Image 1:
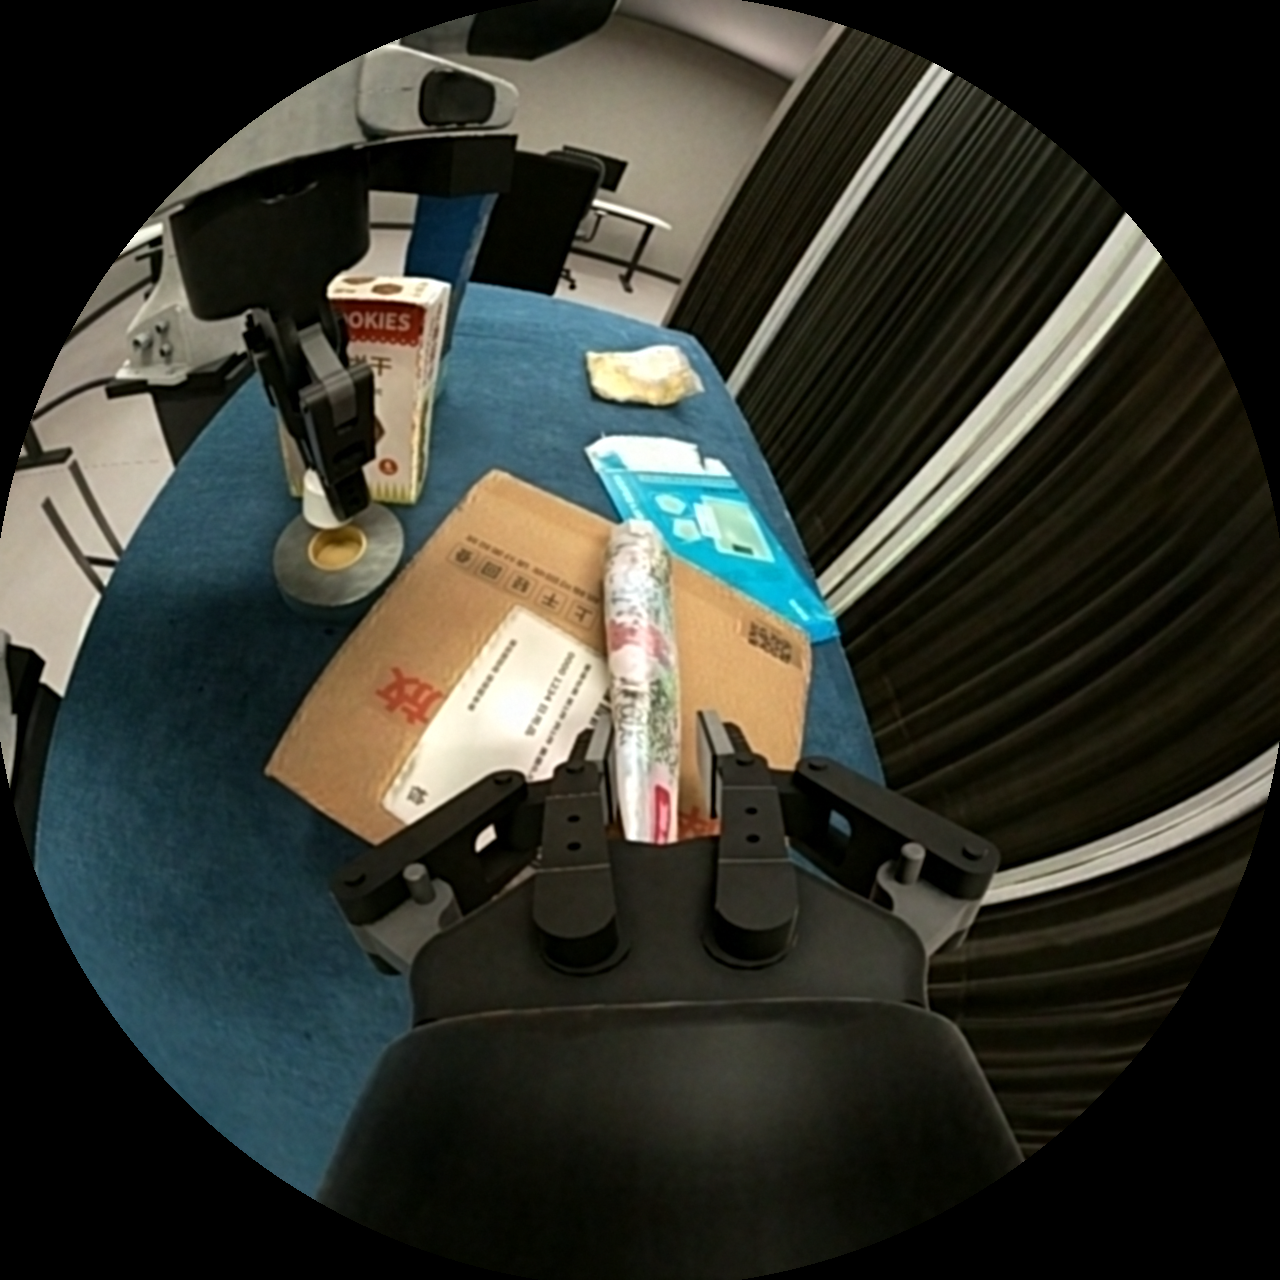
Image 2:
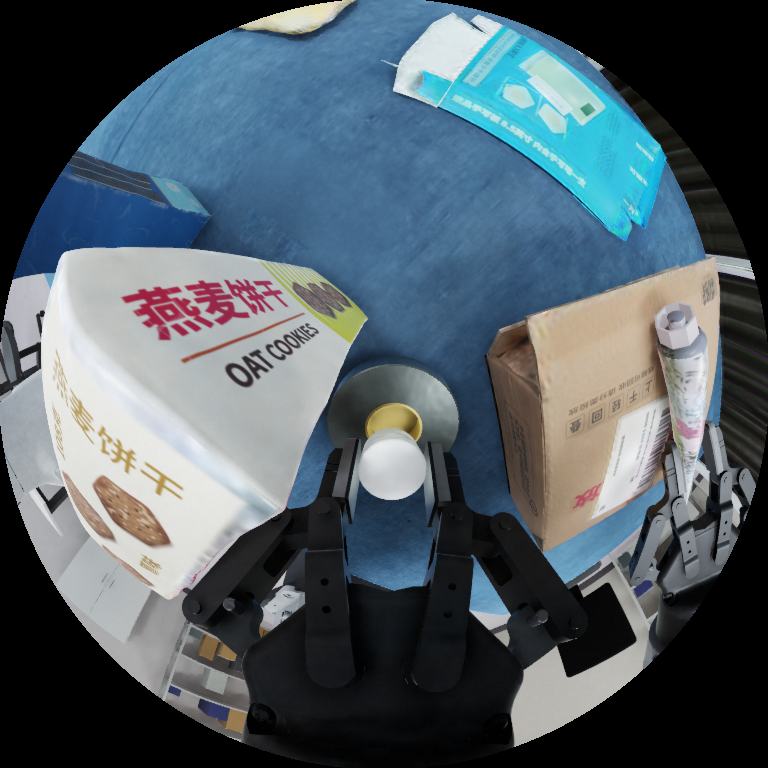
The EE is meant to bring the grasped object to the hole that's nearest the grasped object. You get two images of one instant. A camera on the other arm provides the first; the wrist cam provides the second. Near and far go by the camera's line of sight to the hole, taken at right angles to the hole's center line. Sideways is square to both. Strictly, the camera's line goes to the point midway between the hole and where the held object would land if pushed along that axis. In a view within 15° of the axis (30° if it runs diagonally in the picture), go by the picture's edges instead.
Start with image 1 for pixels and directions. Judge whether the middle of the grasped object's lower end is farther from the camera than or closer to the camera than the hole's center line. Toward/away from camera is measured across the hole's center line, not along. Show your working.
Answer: Image 1: leading end at [328, 511], hole at [336, 545]
Image 2: leading end at [390, 453], hole at [393, 428]
Let g be the gap along the axis, d the offset away from image 1's camera, and s the offset to the right in image 1
s ≈ -0.7 mm
In image 1 it looks 20.4 mm out along the axis: 0.69 g + 0.72 d = 20.4
In image 2 it looks -2.5 mm across the axis (right is positive): -0.94 d + 0.34 s = -2.5
Solving: g = 27.1 mm, d = 2.4 mm
Final answer: farther
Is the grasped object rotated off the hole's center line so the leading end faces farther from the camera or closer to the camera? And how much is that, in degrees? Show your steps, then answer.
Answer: Leading end at [328, 511]
10 mm back along its center line: [330, 497]
If it were straight, that would be at [326, 498]
The difference has a component of 0.5 px farther from the camera
At about 1.15 px/mm, that's 0.5 / 1.15 = 0.4 mm
Its tail end leans asin(0.4 / 10) = 2° that way, so its leading end points closer to the camera
Final answer: 2° closer
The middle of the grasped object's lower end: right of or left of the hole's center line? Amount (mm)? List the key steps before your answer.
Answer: Leading end at [328, 511], hole at [336, 545]
Gap along the axis ≈ 27.1 mm
Pushed straight in, it lands at [335, 543]
Its miss has a component of 1.0 px left
Scale that way ≈ 1.56 px/mm
Offset = 1.0 / 1.56 = 0.6 mm
Final answer: 0.6 mm left
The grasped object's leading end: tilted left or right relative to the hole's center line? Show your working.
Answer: Leading end at [328, 511]
10 mm back along its center line: [330, 497]
If it were straight, that would be at [326, 498]
The difference has a component of 4.3 px right
At about 1.73 px/mm, that's 4.3 / 1.73 = 2.5 mm
Its tail end leans asin(2.5 / 10) = 14° that way, so its leading end points left
Final answer: left
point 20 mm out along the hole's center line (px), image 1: [332, 522]
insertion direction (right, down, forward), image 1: [-0.36, 0.50, 0.79]
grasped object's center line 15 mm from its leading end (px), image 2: [391, 464]
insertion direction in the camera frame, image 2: [0.01, -0.37, 0.93]
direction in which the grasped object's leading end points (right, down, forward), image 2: [-0.02, -0.13, 0.99]
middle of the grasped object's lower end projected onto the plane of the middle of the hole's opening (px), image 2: [389, 428]
